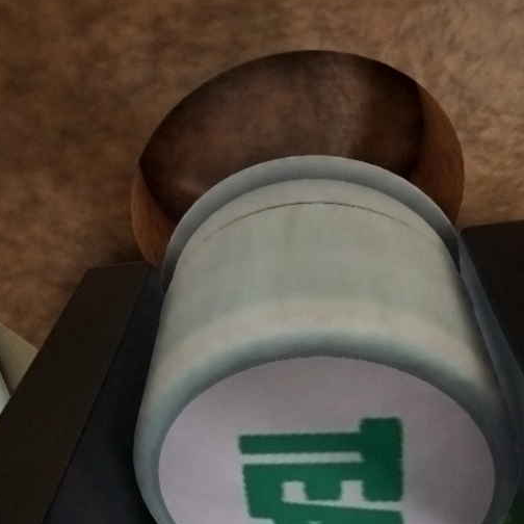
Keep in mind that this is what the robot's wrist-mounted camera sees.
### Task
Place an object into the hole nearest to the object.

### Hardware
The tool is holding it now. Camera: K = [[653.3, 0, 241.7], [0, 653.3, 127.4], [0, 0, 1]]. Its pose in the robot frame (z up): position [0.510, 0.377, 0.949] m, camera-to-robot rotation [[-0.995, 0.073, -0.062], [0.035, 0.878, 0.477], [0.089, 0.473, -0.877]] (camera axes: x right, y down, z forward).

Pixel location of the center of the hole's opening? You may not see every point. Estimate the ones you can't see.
(300, 206)

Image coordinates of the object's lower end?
(312, 290)

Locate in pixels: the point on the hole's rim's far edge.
(331, 323)

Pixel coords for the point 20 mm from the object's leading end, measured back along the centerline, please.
(321, 445)

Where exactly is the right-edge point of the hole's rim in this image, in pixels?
(464, 162)

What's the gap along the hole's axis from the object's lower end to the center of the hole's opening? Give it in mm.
8 mm

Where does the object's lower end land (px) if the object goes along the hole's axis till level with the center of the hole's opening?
(300, 246)

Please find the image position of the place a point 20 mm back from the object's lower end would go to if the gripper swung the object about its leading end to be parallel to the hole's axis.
(357, 459)

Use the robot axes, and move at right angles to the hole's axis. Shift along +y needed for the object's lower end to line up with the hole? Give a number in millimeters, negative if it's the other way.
-6

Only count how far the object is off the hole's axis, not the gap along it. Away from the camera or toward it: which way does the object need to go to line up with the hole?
toward

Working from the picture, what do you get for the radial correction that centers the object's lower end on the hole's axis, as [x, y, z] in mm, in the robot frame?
[0.1, -5.8, 0.0]

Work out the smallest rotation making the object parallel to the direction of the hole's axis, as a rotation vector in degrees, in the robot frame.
[-5, -8, 0]

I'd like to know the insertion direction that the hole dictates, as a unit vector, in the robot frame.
[0.00, 0.00, -1.00]

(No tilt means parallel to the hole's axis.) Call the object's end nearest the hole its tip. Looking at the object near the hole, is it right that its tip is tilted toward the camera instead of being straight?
No

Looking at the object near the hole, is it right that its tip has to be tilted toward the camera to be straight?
Yes

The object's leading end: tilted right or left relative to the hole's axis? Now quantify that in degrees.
right, 7 deg

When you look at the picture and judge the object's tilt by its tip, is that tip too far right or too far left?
The tip is too far right.
